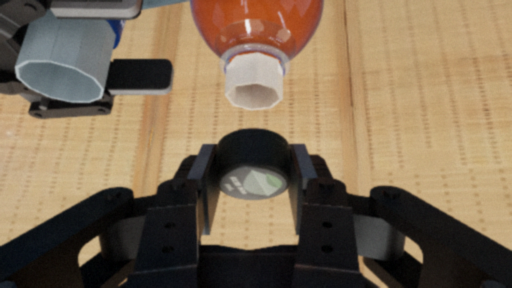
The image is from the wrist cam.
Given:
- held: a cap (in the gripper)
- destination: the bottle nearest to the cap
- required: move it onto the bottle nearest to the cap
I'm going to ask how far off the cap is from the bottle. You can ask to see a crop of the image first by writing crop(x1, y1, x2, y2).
crop(160, 60, 320, 220)
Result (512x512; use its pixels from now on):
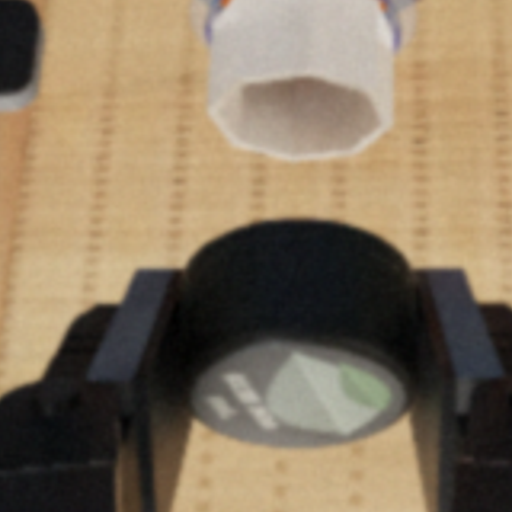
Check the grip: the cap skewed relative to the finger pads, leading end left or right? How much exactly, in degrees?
0 deg
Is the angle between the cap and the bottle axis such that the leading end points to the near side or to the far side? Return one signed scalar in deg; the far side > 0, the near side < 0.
+12
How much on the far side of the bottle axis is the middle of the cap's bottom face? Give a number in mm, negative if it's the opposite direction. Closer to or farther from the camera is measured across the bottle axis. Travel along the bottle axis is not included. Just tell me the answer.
+4
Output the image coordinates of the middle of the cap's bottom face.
(298, 285)
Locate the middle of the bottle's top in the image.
(301, 119)
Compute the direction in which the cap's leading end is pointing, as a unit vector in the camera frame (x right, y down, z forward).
[-0.01, -0.83, 0.56]
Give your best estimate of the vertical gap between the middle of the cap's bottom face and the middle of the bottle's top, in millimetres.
23
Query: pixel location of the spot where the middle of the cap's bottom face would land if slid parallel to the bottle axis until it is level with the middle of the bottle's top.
(303, 133)
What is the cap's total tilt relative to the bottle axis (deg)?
12
